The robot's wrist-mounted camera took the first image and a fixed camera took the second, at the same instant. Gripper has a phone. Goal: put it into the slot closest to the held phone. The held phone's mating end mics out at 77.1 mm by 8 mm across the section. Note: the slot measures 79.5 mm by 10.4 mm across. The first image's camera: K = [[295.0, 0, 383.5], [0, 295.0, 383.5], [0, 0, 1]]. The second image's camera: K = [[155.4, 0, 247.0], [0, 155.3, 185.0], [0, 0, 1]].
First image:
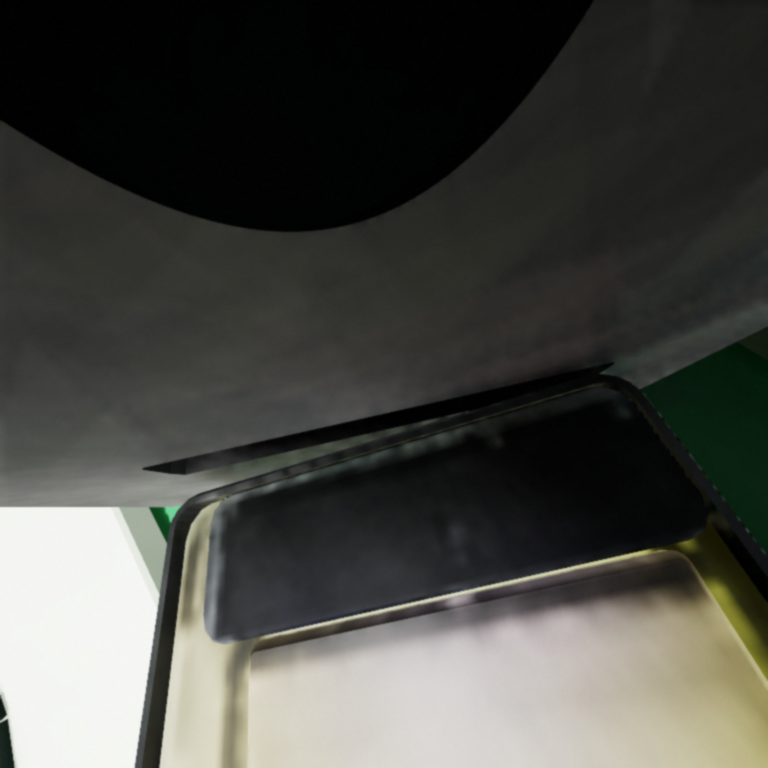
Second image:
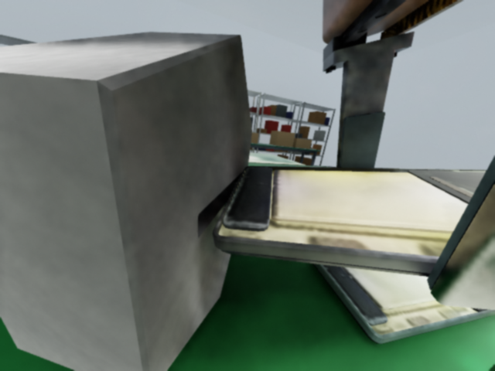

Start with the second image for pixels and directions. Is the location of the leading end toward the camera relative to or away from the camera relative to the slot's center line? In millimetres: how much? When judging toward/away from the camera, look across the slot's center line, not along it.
toward, 1.7 mm
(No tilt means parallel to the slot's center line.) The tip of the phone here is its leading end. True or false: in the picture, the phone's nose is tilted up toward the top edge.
False
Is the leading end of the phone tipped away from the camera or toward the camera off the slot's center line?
away
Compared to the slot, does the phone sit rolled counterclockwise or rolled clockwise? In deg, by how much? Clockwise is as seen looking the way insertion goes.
counterclockwise, 11°
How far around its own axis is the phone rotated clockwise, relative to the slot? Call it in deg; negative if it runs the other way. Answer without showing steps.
-11
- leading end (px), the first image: (380, 445)
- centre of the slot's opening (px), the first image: (386, 422)
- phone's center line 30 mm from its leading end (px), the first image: (430, 678)
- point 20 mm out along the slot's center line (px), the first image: (414, 547)
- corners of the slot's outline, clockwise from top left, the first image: (137, 469), (618, 361), (582, 385), (182, 475)
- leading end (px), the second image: (234, 194)
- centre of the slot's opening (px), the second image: (228, 192)
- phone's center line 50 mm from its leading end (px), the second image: (323, 198)
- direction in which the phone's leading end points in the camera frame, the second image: [-0.99, -0.04, 0.17]
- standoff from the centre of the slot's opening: 3.8 mm
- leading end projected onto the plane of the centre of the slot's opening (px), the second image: (227, 193)
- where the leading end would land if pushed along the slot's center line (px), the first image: (376, 424)
